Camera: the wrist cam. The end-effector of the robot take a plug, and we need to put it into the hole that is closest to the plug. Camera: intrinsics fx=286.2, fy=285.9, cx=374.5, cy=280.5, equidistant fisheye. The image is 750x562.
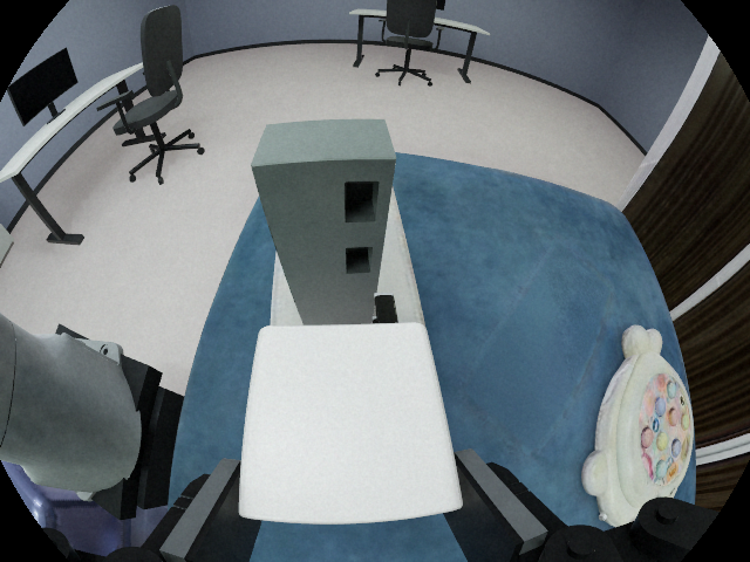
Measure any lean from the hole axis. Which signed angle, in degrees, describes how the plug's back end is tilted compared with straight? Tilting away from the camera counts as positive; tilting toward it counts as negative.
-13°
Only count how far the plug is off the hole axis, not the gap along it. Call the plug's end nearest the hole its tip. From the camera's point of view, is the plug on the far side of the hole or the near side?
The near side
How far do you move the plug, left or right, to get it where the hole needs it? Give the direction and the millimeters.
7 mm left
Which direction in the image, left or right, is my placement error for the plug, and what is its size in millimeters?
Right, 7 mm
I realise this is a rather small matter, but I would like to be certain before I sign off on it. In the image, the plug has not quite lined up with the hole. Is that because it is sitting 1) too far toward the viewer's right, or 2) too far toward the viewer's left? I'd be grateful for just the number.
1
